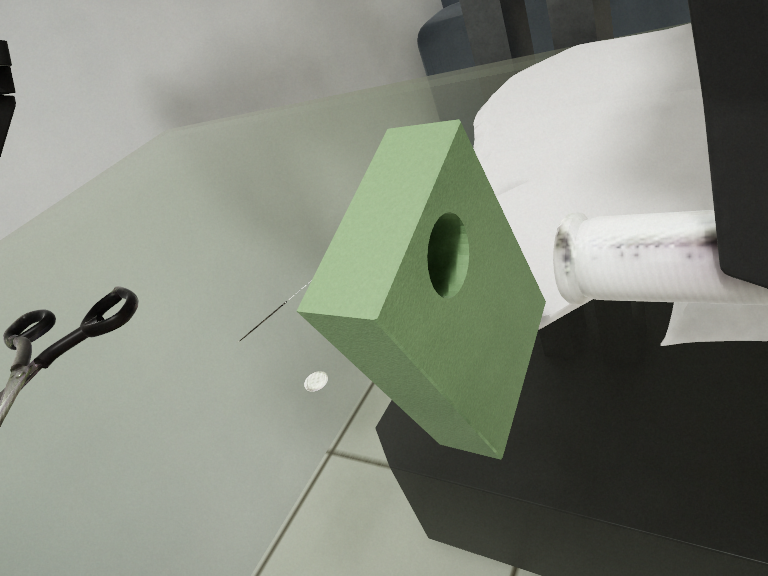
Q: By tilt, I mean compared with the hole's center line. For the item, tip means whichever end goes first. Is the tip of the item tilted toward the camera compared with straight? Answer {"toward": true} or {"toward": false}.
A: {"toward": false}

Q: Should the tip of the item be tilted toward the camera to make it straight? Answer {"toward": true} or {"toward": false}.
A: {"toward": true}

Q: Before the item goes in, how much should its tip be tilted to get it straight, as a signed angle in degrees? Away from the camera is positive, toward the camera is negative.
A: -2°

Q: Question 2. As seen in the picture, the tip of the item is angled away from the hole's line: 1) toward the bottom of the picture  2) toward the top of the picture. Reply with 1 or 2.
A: 1

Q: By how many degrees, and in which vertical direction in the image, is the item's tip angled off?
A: 3° down
